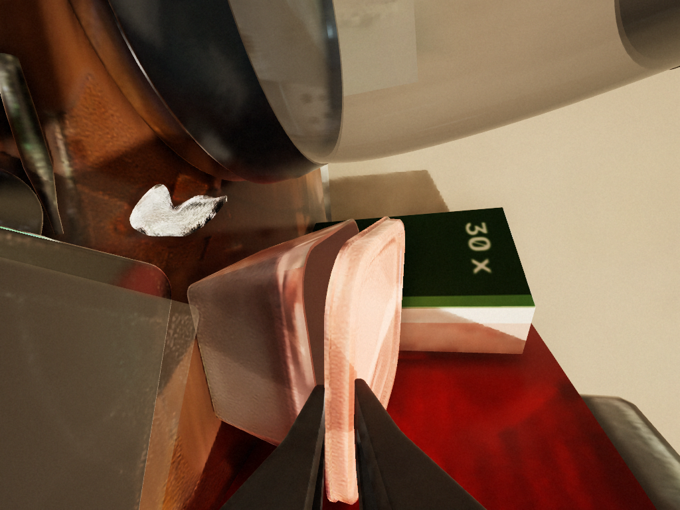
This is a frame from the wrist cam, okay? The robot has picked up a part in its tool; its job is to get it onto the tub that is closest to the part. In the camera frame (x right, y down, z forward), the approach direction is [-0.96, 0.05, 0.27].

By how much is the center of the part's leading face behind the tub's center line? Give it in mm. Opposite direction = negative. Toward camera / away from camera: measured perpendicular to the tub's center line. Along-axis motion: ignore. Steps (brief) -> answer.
Leading end at [366, 334], tub at [347, 324]
Gap along the axis ≈ 10.1 mm
Pushed straight on, it lands at [346, 334]
Its miss has a component of 1.3 px toward the viewer
Scale that way ≈ 0.52 px/mm
Offset = 1.3 / 0.52 = 2.5 mm
Final answer: -2.5

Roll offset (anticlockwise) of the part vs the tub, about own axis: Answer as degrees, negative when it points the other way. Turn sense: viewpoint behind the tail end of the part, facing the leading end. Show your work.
Across its leading end, its midline runs from [364, 425] to [369, 226]
Matched to the tub, that would run from [364, 424] to [369, 226]
So it's rolled about 0°
Final answer: 0

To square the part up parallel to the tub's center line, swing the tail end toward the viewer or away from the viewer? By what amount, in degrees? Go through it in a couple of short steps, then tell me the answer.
If it were straight, the part would be seen about 78° from end-on
It's seen about 78° from end-on
Its tail end leans 78 - 78 = 0°
Final answer: 0°

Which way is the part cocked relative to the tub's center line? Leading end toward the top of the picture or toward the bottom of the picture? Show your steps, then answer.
Leading end at [366, 334]
10 mm back along its center line: [387, 337]
If it were straight, that would be at [387, 334]
The difference has a component of 3.1 px toward the bottom of the picture
At about 2.18 px/mm, that's 3.1 / 2.18 = 1.4 mm
Its tail end leans asin(1.4 / 10) = 8° that way, so its leading end points toward the top of the picture
Final answer: Up

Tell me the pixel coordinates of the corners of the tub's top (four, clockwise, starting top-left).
[294, 254], [358, 213], [372, 356], [331, 499]

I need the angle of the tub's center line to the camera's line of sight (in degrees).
75

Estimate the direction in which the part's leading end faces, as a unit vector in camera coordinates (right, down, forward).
[-0.94, -0.09, 0.32]
